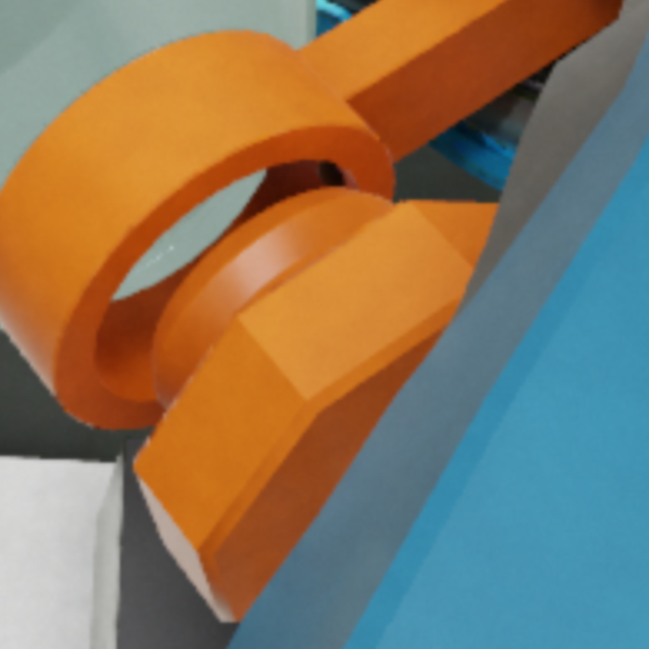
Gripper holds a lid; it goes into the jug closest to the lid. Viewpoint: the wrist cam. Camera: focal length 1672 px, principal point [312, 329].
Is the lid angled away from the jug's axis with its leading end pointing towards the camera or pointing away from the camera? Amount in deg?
0°
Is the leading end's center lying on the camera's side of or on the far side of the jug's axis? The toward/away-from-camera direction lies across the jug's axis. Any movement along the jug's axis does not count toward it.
Far side
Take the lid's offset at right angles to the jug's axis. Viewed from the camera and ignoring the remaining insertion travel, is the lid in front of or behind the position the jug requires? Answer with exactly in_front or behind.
behind
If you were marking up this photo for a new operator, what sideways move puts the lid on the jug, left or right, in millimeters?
Left, 2.1 mm
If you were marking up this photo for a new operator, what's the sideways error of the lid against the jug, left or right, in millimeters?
Right, 2.1 mm
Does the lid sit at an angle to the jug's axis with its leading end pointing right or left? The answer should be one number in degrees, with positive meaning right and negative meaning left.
0
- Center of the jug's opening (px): [232, 285]
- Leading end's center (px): [266, 292]
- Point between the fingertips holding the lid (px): [382, 427]
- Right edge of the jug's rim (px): [356, 179]
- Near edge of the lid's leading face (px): [220, 236]
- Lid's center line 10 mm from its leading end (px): [326, 362]
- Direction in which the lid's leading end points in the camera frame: [-0.59, -0.69, 0.43]
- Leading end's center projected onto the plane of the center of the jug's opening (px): [263, 288]
